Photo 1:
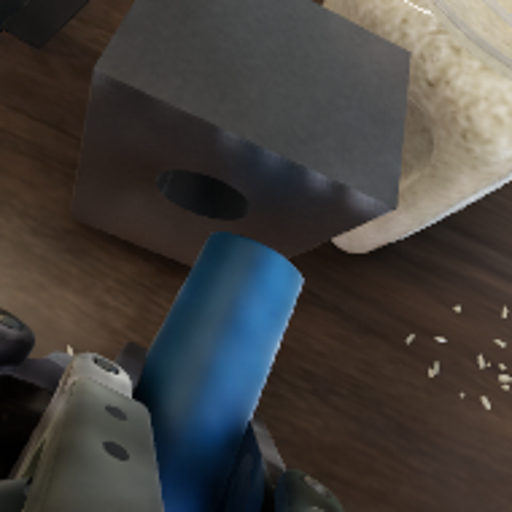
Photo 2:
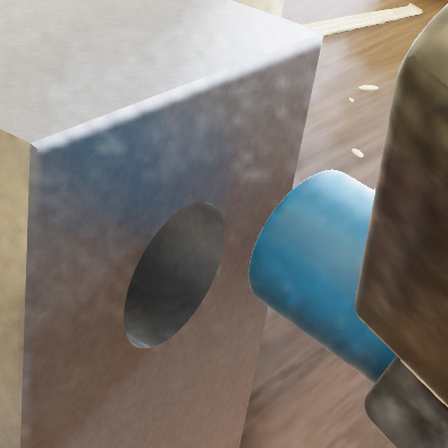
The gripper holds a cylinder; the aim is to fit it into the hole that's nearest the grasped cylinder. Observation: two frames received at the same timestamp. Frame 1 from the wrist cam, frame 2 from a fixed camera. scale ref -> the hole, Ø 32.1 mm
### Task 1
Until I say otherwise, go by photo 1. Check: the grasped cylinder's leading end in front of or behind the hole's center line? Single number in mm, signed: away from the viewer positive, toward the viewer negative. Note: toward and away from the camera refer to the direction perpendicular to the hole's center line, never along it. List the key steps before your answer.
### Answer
Photo 1: leading end at (255, 258), hole at (202, 196)
Photo 2: leading end at (299, 235), hole at (176, 276)
Let g be the gap along the axis, d the offset away from photo 1's camera, and s the offset to the right in photo 1
s ≈ 21.3 mm
In photo 1 it looks 11.8 mm out along the axis: 0.92 g + 0.39 d - 0.03 s = 11.8
In photo 2 it looks -18.9 mm across the axis (down is positive): 0.62 d - 0.78 s = -18.9
Solving: g = 15.1 mm, d = -3.7 mm
Answer: -3.7
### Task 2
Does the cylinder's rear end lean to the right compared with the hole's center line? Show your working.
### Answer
Leading end at (255, 258)
50 mm back along its center line: (169, 444)
If it were straight, that would be at (201, 460)
The difference has a component of 35.4 px to the left
At about 4.23 px/mm, that's 35.4 / 4.23 = 8.4 mm
Its rear end leans asin(8.4 / 50) = 10° that way, so its leading end points to the right
Answer: No
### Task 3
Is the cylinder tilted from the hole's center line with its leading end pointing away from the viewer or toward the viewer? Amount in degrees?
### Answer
1 degree toward
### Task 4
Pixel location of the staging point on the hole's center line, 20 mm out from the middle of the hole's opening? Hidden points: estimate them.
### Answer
(181, 255)
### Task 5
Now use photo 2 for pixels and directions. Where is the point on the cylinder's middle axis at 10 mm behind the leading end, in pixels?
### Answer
(336, 260)
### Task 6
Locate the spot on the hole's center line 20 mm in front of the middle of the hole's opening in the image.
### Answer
(258, 319)
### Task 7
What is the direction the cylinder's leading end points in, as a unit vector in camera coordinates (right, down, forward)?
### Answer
[-0.68, -0.52, 0.52]
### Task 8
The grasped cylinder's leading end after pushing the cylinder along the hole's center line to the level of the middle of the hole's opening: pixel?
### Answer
(238, 207)
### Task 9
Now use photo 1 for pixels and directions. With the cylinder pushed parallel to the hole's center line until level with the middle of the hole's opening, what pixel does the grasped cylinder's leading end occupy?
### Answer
(267, 213)
